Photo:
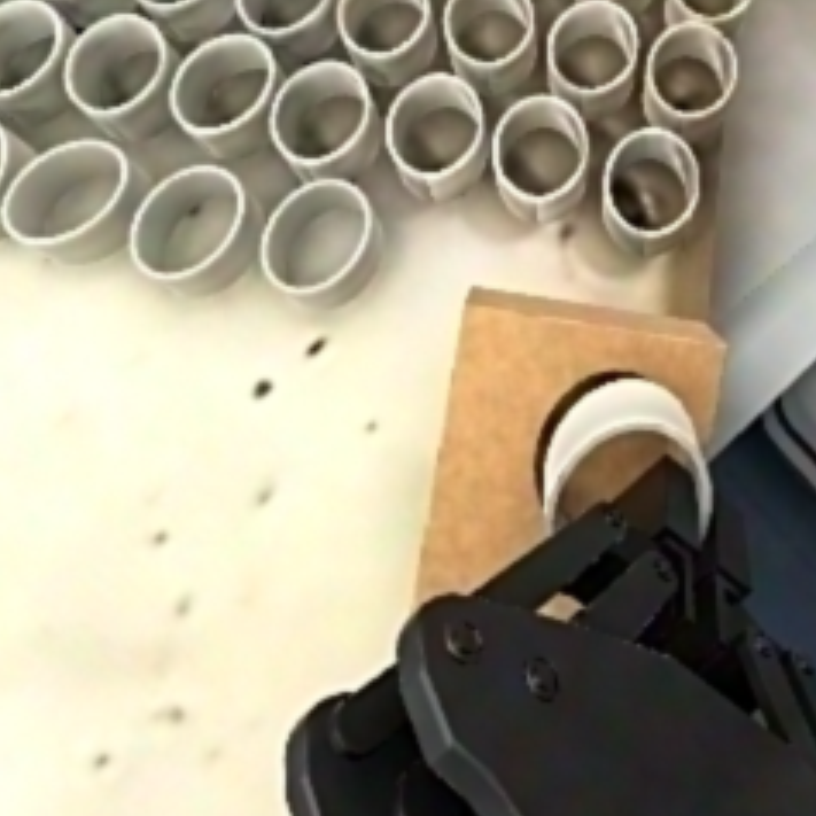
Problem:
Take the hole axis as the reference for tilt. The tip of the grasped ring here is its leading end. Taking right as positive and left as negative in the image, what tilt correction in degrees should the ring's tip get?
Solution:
-4°
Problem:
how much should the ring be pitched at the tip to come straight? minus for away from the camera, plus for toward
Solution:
-8°
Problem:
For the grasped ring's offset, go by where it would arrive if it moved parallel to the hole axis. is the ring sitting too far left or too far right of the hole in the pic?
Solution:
too far right
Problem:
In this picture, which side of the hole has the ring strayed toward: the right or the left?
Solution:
It has strayed toward the right.
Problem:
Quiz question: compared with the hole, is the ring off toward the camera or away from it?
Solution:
Toward it
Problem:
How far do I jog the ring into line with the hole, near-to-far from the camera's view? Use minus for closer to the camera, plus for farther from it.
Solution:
+2.2 mm
